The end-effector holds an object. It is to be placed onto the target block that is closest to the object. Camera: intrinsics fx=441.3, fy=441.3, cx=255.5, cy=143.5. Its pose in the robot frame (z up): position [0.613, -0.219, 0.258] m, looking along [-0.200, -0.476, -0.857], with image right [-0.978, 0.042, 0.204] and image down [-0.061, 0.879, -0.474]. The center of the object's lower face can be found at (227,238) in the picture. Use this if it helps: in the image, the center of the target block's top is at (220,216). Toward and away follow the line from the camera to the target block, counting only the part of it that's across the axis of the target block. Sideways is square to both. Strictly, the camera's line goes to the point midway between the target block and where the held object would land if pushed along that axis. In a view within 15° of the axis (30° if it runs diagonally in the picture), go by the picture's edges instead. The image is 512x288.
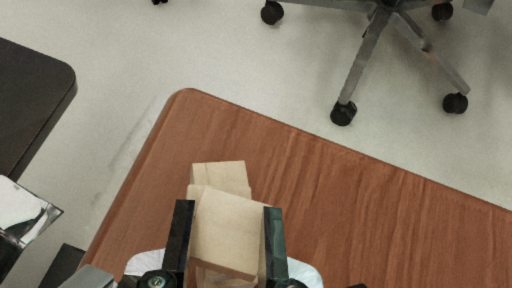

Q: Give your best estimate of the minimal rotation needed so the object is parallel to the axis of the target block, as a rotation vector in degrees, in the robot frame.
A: [1, -5, 0]
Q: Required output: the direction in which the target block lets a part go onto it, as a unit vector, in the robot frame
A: [0.00, 0.00, -1.00]
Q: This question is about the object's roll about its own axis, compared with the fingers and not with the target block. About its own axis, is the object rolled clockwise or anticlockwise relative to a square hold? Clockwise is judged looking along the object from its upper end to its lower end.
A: Clockwise
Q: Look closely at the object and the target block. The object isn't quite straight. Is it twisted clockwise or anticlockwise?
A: clockwise
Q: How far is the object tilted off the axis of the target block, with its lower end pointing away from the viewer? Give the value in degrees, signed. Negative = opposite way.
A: 3
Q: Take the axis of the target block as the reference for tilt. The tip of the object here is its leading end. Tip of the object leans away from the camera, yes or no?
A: Yes
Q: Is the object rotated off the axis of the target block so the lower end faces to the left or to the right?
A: Right
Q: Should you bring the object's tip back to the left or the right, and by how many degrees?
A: The left, 4°
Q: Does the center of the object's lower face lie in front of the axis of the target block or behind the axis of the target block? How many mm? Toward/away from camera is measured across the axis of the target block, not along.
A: 9.4 mm in front
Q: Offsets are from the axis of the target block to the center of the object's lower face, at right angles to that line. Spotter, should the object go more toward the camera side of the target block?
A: No
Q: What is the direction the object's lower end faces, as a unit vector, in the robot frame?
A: [-0.09, -0.02, -1.00]
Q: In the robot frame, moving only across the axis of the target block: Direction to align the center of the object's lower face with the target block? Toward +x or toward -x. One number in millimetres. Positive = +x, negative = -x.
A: 2.4
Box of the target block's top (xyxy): [185, 183, 254, 251]
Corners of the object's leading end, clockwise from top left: (204,197), (270,216), (252,283), (182,262)
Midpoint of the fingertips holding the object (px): (227,221)
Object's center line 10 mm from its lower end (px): (229,232)
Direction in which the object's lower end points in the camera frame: [-0.11, 0.46, 0.88]
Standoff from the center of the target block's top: 4.7 mm
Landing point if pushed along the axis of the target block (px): (226,241)
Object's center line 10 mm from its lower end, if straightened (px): (231,231)
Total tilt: 5°
